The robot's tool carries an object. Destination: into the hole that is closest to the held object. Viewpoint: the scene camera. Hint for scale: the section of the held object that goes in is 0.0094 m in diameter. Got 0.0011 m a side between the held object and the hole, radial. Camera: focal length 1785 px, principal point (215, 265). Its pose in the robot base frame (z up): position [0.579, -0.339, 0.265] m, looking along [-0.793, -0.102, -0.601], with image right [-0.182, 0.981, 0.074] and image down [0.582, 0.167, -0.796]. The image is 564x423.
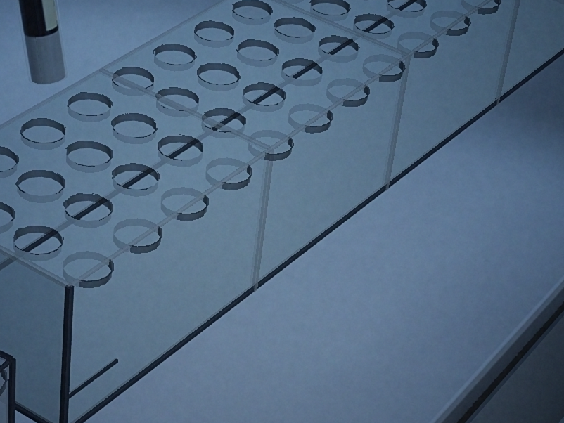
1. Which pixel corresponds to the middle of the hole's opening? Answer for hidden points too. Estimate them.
(40, 183)

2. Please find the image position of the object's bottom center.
(48, 77)

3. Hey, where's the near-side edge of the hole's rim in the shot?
(40, 196)

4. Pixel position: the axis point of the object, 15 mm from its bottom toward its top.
(39, 17)

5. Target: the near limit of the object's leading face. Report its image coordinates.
(47, 84)

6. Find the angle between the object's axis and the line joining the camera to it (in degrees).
68 deg

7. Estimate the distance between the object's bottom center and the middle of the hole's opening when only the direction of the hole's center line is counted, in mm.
33.6 mm

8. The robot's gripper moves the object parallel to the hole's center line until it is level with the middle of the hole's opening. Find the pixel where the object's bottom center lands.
(46, 193)

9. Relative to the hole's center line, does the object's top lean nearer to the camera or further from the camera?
further

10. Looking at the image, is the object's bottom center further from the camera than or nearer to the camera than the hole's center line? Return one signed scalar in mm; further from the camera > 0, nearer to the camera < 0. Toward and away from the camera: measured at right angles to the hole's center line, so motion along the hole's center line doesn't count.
-4.4

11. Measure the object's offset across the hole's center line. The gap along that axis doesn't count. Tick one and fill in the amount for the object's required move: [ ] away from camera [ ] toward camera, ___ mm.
Away from camera, 4.4 mm

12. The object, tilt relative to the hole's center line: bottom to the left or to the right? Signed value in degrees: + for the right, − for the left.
9

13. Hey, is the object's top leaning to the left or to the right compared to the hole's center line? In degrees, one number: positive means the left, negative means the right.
9

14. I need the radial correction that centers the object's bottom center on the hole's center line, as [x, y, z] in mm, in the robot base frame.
[-3.9, -2.5, 0.0]

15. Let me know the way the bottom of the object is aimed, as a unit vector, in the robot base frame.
[0.11, 0.20, -0.97]

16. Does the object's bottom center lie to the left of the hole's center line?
no
